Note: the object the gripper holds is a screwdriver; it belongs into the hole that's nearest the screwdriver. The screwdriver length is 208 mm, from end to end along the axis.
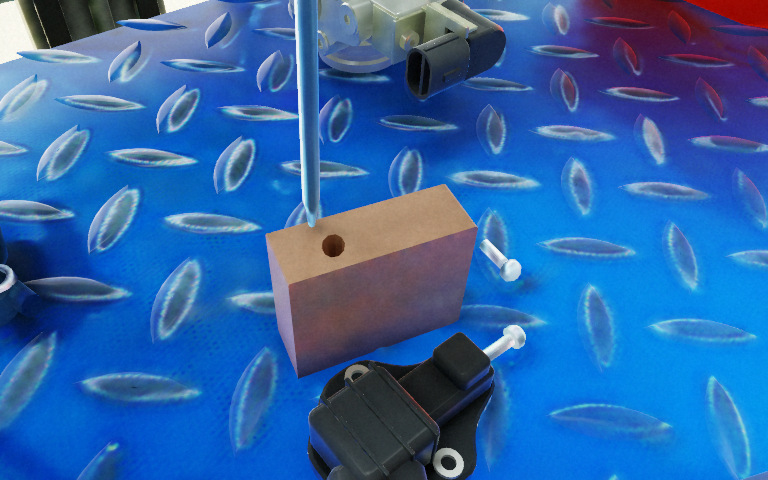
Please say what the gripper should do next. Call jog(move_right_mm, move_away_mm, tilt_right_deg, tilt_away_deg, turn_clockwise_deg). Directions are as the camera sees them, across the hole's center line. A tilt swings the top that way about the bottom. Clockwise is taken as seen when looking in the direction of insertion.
jog(4.9, -7.4, 0, 0, 0)
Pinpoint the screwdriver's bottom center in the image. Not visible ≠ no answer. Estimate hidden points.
x=312, y=223
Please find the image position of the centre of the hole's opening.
x=333, y=245
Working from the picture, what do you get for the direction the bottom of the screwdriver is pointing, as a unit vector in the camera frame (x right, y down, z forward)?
[-0.04, 0.69, 0.73]
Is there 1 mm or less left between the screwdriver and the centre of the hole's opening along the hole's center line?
yes
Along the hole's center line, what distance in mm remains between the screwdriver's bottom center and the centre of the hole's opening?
0.1 mm
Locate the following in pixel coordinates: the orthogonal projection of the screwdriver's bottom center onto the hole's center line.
x=333, y=245
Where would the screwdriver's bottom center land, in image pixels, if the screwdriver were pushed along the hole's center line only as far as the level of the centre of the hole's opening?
x=312, y=224
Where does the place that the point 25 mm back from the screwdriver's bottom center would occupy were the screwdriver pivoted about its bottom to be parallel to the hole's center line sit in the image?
x=307, y=143
